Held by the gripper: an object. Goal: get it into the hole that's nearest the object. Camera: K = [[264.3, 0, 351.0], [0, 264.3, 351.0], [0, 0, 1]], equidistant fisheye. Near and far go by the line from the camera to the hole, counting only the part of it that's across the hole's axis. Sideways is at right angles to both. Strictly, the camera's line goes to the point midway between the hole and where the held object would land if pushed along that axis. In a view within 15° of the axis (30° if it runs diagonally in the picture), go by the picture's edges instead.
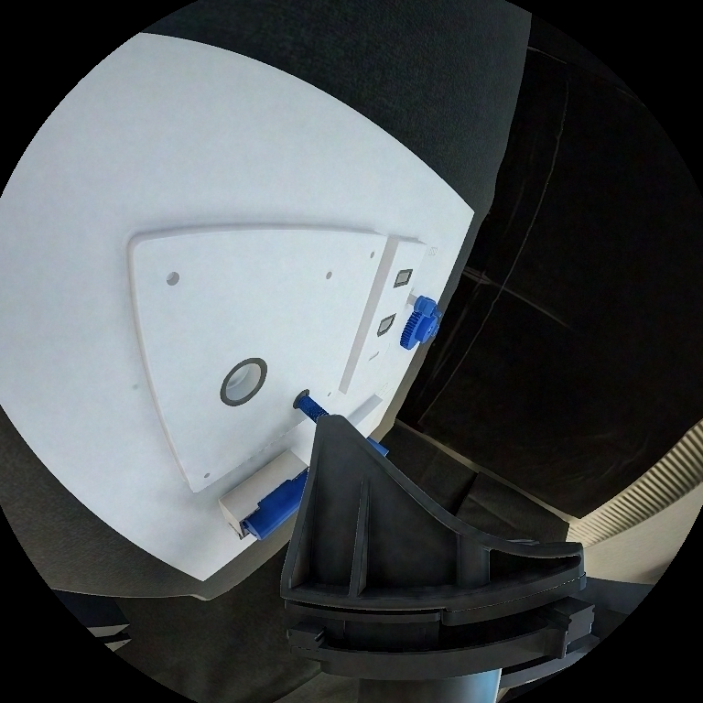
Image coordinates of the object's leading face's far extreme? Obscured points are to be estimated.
[306, 404]

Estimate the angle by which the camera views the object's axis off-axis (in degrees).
55.6°

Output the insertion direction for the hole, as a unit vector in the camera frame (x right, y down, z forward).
[-0.78, -0.50, 0.37]

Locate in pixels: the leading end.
[303, 401]

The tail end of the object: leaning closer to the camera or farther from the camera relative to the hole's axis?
Closer

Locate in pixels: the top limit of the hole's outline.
[306, 392]

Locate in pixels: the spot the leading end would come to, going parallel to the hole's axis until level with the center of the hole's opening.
[301, 399]

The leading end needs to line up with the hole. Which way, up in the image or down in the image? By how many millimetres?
0 mm

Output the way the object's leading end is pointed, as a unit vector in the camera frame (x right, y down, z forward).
[-0.71, -0.45, 0.54]

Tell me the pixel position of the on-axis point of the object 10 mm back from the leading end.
[315, 412]

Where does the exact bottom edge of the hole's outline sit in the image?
[296, 405]

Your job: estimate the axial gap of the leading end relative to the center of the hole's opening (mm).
2 mm

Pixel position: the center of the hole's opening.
[301, 399]
